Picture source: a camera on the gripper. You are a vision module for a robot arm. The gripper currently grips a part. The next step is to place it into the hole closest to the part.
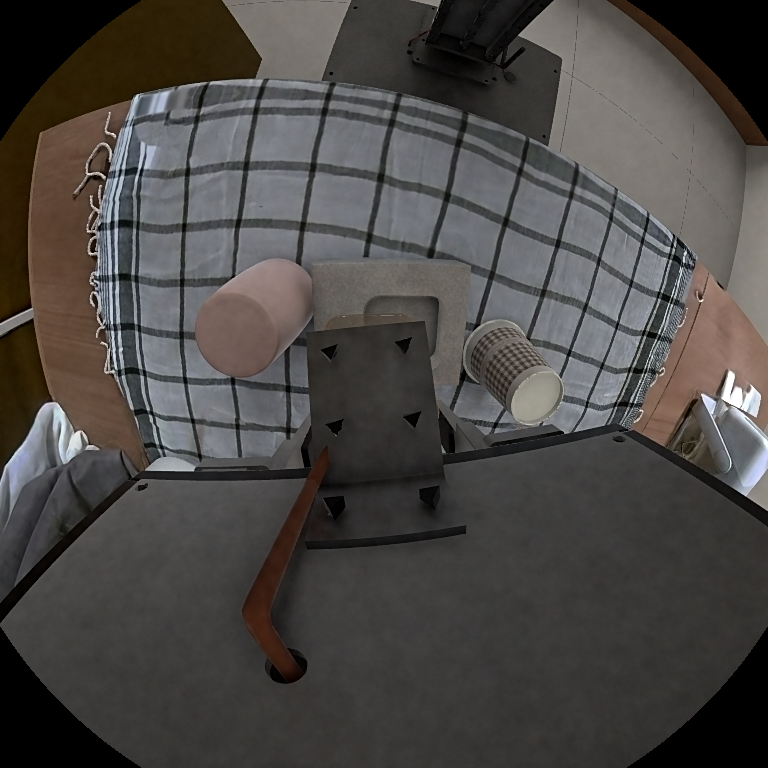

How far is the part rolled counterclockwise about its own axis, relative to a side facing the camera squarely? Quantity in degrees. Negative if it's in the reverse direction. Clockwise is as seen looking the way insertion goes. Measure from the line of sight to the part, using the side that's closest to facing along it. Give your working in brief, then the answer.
Across its leading end, its midline runs from (326, 357) to (414, 353)
Square to the camera, that would run from (326, 359) to (414, 351)
So it's rolled about 3° clockwise
Answer: -3
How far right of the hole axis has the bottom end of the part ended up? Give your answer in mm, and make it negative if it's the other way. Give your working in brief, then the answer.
Leading end at (370, 355), hole at (404, 335)
Gap along the axis ≈ 29.1 mm
Pushed straight in, it lands at (369, 341)
Its miss has a component of 35.0 px left
Scale that way ≈ 1.25 px/mm
Offset = 35.0 / 1.25 = 28.0 mm
Answer: -28.0
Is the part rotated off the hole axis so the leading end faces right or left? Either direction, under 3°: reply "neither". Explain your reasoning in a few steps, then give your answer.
Leading end at (370, 355)
10 mm back along its center line: (371, 361)
If it were straight, that would be at (370, 360)
The difference has a component of 0.0 px left
At about 1.45 px/mm, that's 0.0 / 1.45 = 0.0 mm
Its back end leans asin(0.0 / 10) = 0° that way
Answer: neither
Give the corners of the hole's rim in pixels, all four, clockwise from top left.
(363, 295), (446, 296), (440, 371), (364, 372)
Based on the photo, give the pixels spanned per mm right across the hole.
1.2
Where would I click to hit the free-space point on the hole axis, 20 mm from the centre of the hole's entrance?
(407, 343)
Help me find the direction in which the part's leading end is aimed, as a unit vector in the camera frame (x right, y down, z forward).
[-0.08, -0.54, 0.84]
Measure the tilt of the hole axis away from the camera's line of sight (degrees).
20°
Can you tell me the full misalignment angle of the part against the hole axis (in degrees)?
5°
